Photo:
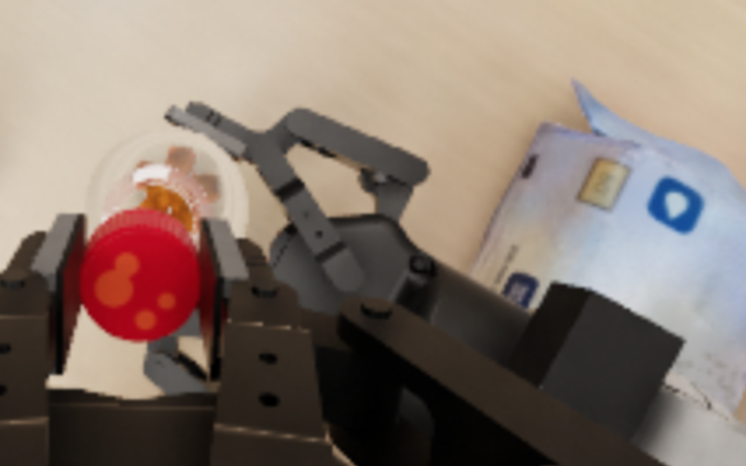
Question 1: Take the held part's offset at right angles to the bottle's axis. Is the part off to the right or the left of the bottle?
It's off to the left.
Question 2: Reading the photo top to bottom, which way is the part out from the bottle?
Toward the bottom
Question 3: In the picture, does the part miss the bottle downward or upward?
It misses downward in the picture.
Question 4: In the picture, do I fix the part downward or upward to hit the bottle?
Fix it upward in the picture.
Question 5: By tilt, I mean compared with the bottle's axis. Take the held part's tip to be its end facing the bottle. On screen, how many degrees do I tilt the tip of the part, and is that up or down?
12°, down
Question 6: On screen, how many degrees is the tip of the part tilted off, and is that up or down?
12°, up
